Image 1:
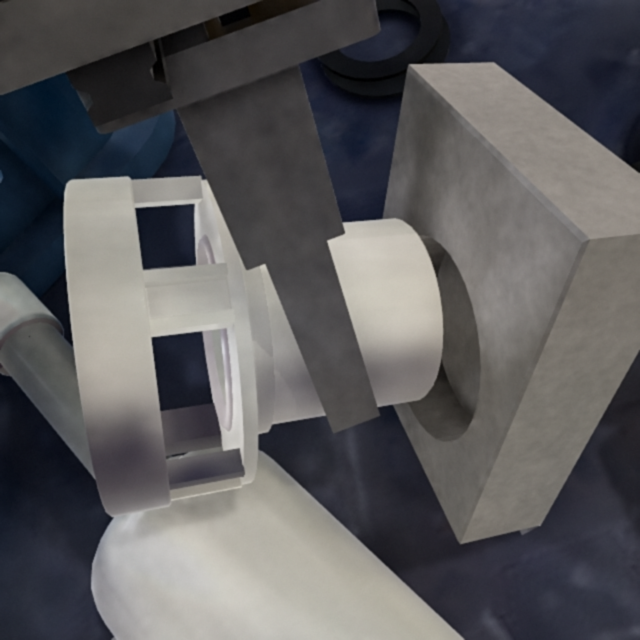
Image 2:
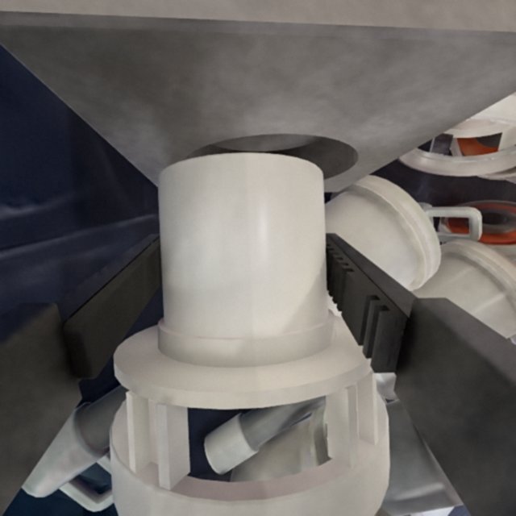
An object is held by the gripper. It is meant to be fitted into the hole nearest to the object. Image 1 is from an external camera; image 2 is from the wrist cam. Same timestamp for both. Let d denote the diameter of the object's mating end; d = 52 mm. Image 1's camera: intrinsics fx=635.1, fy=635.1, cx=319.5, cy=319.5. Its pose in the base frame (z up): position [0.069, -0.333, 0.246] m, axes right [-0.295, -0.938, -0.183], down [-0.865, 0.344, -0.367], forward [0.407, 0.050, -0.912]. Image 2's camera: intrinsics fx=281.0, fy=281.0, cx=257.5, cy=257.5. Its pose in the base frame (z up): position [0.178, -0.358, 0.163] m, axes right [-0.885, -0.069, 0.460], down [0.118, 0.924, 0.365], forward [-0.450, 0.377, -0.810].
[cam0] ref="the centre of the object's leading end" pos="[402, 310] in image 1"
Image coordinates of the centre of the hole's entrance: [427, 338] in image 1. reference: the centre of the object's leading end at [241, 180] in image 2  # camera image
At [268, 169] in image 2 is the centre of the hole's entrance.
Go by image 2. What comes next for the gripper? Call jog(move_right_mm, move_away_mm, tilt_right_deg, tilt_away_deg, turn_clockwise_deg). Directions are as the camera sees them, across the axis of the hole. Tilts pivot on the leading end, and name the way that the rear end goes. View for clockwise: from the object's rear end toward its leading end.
jog(9.2, 4.2, 0, 0, 0)
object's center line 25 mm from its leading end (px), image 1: [318, 320]
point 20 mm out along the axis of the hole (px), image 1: [360, 348]
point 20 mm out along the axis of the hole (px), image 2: [271, 228]
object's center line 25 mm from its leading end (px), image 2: [244, 257]
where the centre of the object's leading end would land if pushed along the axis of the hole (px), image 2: [241, 166]
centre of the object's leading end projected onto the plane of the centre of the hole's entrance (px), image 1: [416, 308]
